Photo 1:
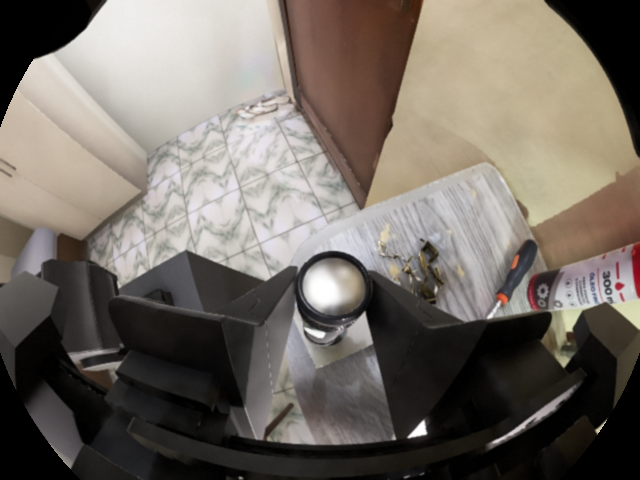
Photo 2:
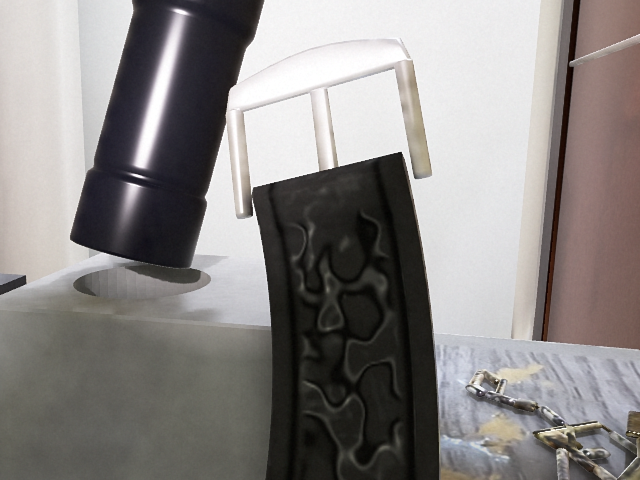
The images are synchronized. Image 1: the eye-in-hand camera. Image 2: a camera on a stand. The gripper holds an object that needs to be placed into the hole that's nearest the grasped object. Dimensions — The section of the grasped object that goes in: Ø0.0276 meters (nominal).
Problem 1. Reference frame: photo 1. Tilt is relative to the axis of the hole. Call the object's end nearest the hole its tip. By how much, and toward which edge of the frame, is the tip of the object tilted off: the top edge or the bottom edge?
16° toward the bottom edge

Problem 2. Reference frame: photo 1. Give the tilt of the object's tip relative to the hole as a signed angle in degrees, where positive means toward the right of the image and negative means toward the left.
-6°

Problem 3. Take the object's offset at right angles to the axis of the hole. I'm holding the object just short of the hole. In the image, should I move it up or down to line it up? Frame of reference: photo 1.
down

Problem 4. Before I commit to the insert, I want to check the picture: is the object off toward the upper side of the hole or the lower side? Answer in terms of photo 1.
It's off toward the upper side in the picture.

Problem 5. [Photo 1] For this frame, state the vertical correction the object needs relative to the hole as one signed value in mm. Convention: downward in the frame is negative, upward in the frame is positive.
-2.2 mm

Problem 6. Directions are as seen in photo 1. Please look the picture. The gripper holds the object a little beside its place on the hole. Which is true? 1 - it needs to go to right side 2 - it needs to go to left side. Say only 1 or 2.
1

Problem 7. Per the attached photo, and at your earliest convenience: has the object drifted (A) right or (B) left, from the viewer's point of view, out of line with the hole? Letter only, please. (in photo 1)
B
